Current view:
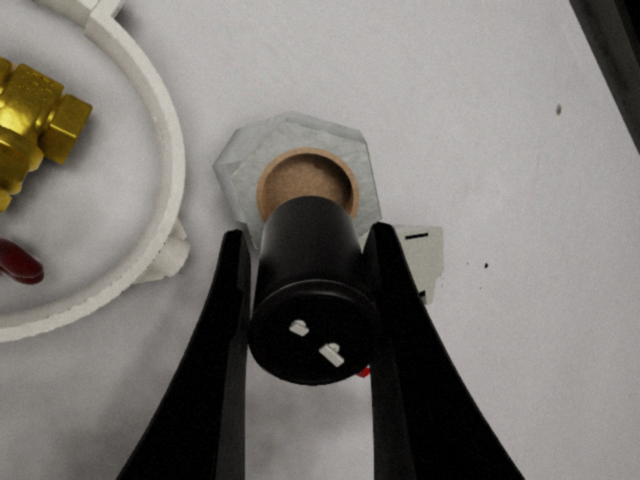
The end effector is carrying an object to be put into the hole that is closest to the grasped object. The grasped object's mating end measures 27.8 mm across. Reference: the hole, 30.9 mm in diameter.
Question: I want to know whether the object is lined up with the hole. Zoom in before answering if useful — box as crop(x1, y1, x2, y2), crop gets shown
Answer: crop(190, 100, 480, 390)
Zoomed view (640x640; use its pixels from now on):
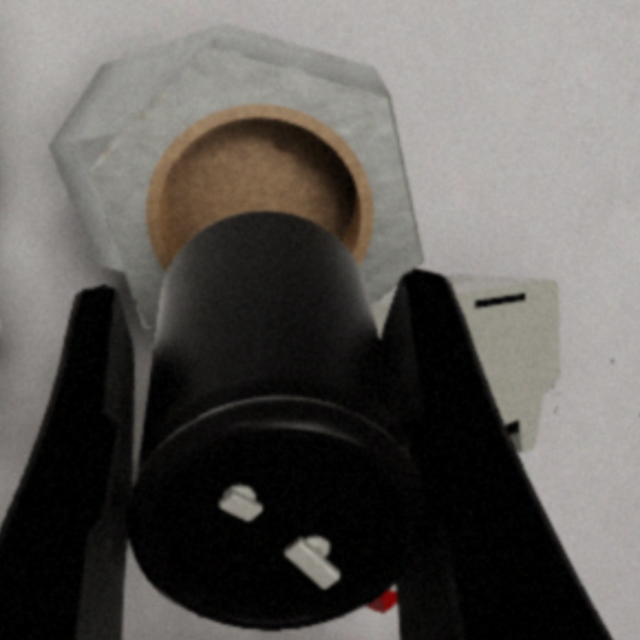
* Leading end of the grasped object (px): [263, 299]
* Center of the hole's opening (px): [260, 218]
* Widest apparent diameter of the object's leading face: 202 px
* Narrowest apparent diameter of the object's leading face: 173 px
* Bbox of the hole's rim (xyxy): [159, 117, 361, 310]
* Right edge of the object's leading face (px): [363, 303]
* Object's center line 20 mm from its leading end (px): [269, 385]
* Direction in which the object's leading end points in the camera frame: [-0.05, -0.52, 0.85]
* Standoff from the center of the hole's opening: 18 mm
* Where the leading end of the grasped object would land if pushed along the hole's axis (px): [266, 252]

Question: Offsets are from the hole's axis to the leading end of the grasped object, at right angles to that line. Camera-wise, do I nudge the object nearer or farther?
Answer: nearer

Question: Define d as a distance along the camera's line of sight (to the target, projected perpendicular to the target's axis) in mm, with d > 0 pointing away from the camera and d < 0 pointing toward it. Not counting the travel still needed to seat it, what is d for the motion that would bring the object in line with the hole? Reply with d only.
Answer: -5

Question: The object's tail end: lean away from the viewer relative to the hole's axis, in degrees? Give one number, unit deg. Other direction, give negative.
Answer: 7.0

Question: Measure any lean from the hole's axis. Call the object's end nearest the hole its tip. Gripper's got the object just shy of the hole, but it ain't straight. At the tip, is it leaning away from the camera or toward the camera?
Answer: Toward

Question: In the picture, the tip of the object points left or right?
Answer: left

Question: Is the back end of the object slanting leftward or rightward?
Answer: It slants rightward.

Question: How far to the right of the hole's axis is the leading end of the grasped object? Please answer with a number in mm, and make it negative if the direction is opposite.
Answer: 1

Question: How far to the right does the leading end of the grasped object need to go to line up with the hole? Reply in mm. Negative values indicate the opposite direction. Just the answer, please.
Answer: -1
